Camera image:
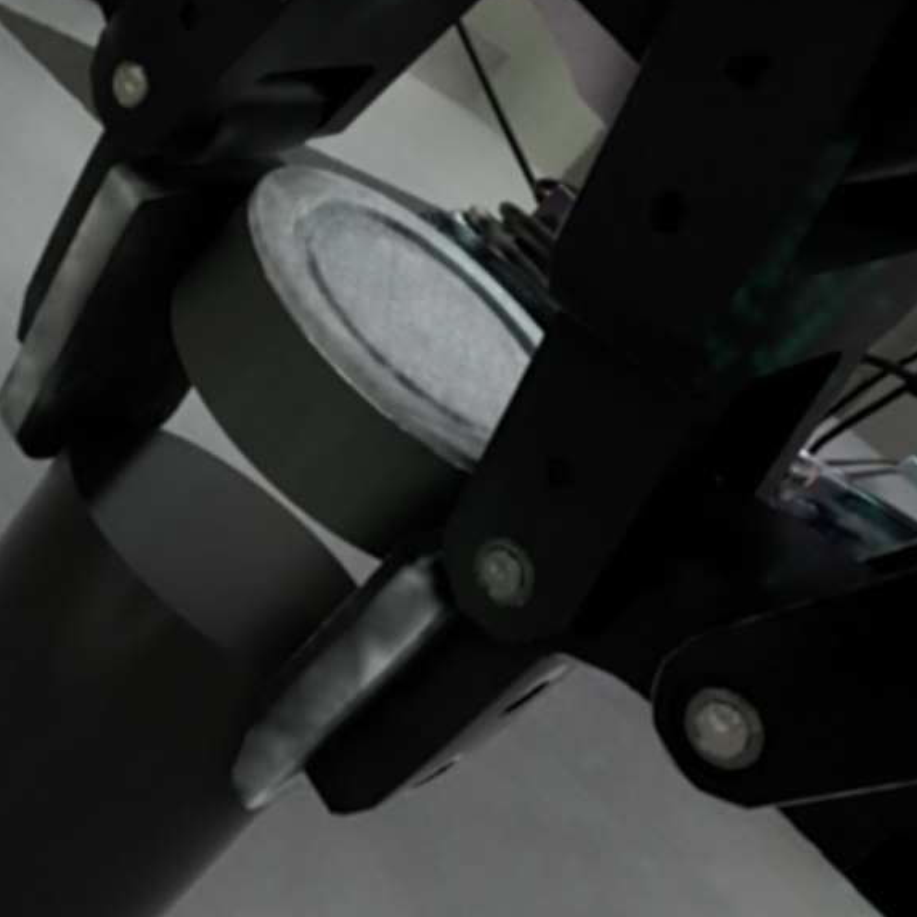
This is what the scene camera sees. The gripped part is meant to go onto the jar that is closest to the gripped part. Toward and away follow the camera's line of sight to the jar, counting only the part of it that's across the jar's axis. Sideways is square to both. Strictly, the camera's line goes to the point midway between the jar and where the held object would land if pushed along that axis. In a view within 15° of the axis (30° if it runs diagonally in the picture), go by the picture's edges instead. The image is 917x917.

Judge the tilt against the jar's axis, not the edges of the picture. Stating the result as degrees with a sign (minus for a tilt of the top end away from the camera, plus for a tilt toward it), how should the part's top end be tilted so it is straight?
-10°

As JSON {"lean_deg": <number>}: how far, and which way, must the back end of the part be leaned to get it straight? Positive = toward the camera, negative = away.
{"lean_deg": -10}
